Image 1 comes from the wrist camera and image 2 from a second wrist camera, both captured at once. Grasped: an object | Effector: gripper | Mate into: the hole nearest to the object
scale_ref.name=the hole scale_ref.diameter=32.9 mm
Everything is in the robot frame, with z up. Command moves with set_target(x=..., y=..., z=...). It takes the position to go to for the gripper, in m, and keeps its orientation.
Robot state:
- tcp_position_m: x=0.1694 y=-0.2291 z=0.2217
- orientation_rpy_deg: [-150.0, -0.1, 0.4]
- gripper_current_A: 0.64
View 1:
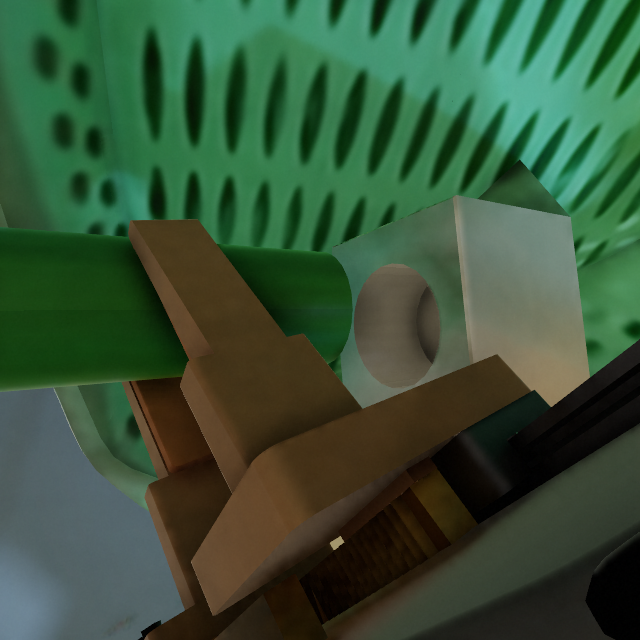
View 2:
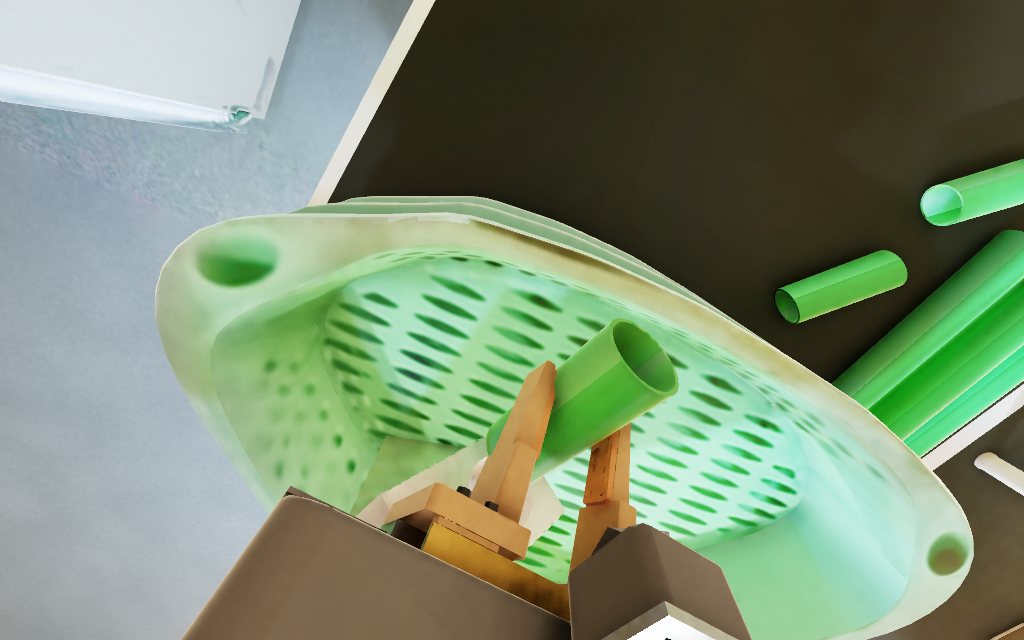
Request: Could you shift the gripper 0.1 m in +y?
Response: set_target(x=0.1694, y=-0.1291, z=0.2217)
